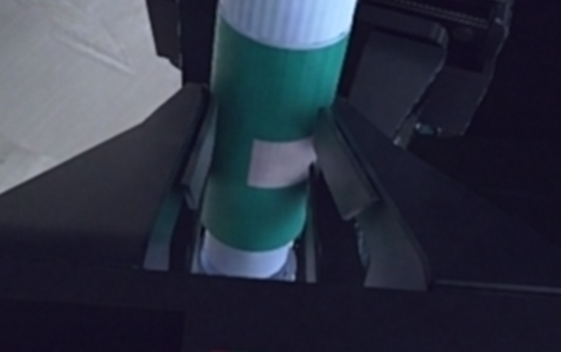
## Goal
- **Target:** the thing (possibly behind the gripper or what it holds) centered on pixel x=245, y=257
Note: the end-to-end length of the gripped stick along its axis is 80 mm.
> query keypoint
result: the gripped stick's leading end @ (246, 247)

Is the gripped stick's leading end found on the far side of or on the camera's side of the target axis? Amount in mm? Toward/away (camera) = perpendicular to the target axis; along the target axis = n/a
far side, 1.8 mm

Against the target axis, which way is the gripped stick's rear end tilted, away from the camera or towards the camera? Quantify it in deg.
0 degrees

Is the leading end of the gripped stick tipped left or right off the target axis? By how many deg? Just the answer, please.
0 degrees
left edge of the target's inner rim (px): (201, 250)
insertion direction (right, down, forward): [-0.15, 0.71, 0.69]
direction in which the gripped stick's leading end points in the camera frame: [-0.15, 0.71, 0.69]
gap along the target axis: 1.8 mm
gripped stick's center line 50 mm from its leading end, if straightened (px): (275, 80)
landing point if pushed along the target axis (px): (245, 251)
